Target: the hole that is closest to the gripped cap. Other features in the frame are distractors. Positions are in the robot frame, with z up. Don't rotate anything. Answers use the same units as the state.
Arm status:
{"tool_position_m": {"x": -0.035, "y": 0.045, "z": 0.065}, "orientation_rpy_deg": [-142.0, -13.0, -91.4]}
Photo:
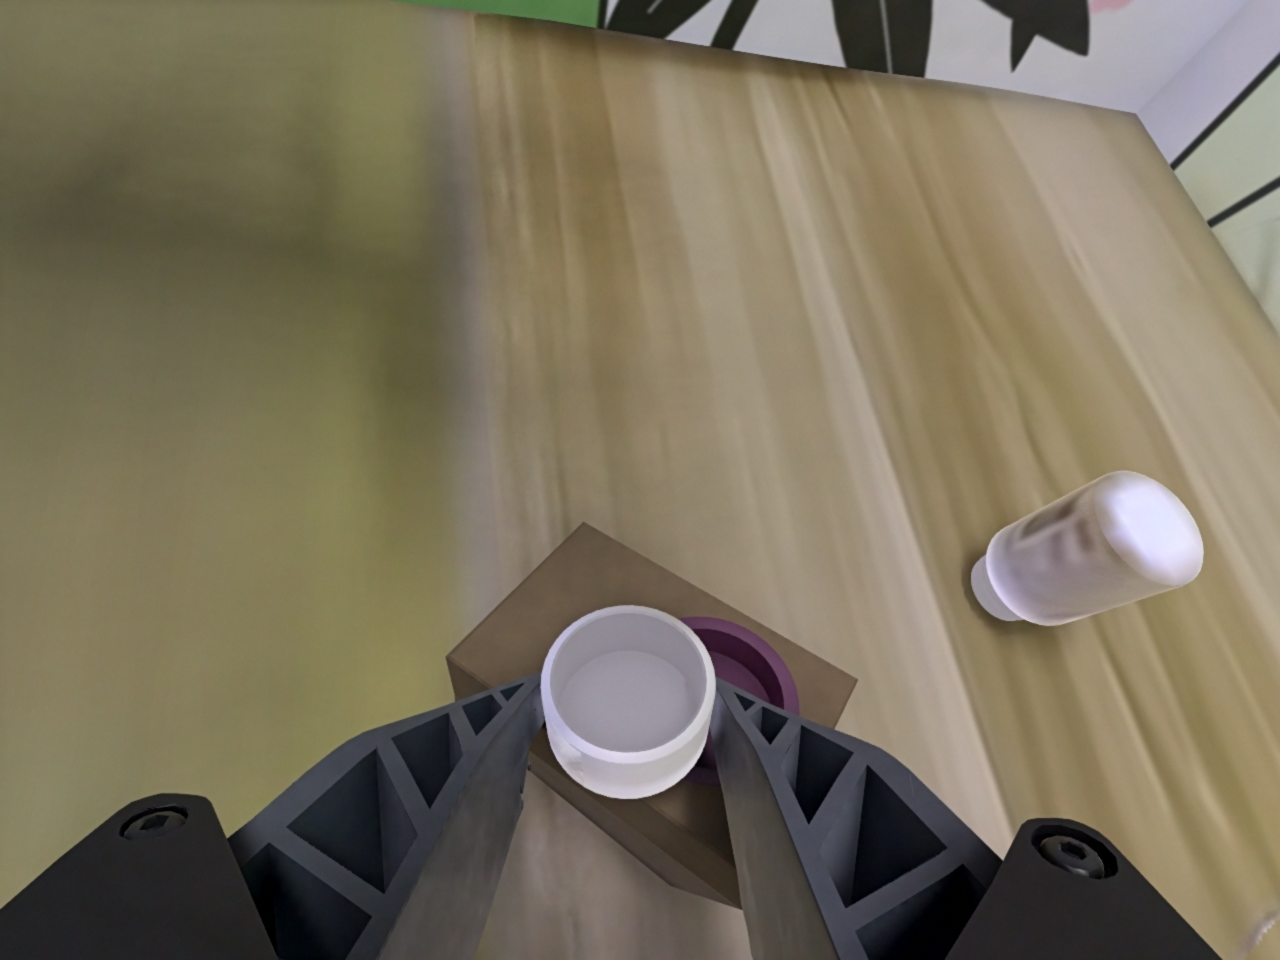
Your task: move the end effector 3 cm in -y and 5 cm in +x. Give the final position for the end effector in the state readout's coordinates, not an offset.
{"x": 0.015, "y": 0.015, "z": 0.065}
